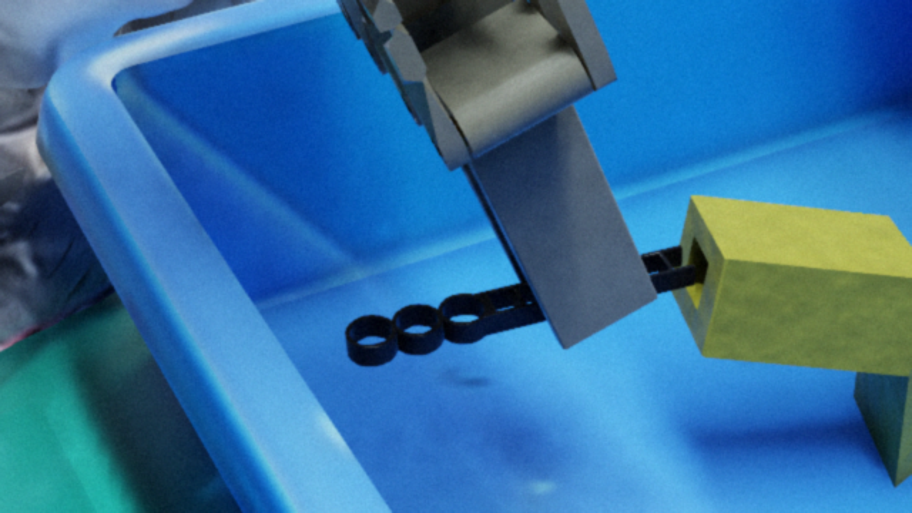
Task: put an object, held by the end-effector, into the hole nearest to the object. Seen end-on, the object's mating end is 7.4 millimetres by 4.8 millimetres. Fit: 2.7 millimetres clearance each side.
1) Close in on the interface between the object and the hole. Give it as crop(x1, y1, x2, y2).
crop(600, 190, 760, 350)
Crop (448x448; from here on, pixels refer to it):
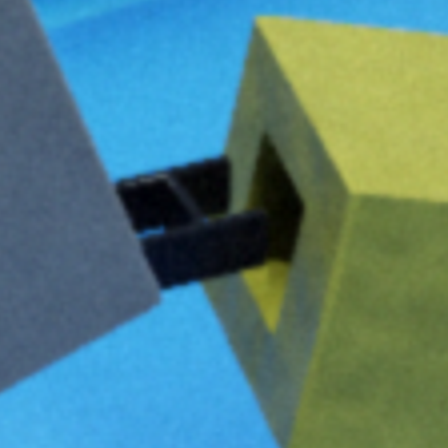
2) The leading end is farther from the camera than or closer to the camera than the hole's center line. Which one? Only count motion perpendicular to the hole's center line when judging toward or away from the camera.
Closer
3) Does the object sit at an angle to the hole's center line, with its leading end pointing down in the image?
No
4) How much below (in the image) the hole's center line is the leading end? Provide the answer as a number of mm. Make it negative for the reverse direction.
-1.4
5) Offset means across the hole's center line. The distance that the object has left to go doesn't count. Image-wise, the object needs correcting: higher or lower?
Lower
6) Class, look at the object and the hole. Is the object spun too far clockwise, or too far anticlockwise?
clockwise
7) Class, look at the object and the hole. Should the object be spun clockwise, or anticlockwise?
anticlockwise
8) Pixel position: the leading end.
x=246, y=209
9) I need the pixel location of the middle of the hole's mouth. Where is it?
x=268, y=231
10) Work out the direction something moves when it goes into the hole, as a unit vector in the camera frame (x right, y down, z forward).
[0.98, 0.10, 0.17]
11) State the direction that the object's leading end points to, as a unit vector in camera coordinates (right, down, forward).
[0.95, -0.22, 0.20]
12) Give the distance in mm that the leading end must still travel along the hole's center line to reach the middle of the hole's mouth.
2.6 mm
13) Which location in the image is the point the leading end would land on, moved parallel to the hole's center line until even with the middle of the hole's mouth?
x=281, y=213
